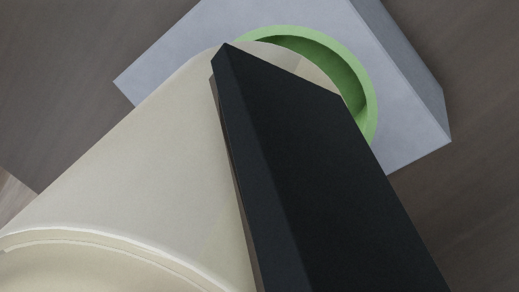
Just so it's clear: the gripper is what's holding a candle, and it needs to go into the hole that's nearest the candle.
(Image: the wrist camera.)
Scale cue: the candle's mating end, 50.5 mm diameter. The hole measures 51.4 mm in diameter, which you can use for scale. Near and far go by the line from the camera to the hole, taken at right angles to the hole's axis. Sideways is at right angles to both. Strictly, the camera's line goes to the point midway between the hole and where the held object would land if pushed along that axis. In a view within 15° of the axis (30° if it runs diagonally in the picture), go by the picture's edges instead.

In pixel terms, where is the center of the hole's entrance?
(287, 112)
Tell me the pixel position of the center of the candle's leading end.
(257, 132)
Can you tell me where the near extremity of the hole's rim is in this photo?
(324, 44)
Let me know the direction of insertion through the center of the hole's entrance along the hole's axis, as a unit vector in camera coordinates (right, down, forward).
[0.25, -0.47, 0.85]
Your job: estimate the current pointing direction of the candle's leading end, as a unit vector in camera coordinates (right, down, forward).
[0.24, -0.48, 0.84]
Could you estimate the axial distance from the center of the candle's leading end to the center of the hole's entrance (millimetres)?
34.3 mm
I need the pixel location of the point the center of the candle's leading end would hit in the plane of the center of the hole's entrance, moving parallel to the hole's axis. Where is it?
(285, 84)
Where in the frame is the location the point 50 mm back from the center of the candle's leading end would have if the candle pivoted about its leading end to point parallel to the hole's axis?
(183, 260)
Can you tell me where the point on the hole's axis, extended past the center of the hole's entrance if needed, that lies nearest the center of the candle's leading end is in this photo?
(261, 164)
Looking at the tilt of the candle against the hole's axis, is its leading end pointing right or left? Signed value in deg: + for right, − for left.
-0.8
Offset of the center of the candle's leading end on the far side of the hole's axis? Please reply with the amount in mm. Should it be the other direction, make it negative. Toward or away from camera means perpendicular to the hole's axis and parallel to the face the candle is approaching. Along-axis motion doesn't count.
-8.4
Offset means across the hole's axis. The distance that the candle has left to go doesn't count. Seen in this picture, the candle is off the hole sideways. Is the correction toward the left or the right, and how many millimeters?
Toward the right, 4.9 mm
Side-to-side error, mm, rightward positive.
-4.9 mm
